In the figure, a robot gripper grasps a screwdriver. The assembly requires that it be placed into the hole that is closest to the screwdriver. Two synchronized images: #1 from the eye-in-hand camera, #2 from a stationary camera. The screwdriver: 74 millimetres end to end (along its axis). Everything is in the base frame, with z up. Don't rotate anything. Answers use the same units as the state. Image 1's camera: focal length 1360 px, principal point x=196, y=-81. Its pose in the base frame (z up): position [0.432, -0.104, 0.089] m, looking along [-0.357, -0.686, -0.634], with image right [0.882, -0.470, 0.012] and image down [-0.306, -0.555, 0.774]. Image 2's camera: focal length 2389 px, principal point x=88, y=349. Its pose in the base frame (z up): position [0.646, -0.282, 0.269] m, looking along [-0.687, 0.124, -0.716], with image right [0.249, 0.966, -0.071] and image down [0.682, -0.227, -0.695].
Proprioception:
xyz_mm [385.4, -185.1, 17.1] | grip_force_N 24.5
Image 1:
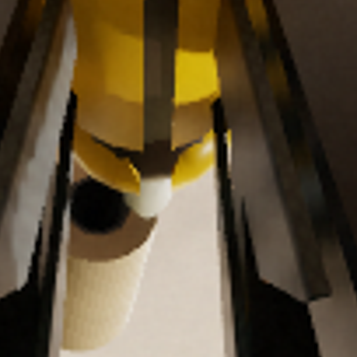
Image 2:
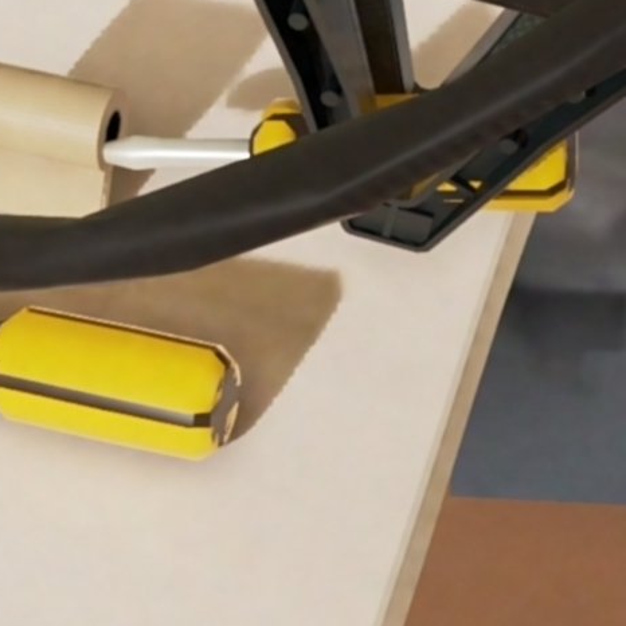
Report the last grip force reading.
24.5 N

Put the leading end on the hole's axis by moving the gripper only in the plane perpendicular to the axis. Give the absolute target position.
[381.0, -181.8, 16.9]
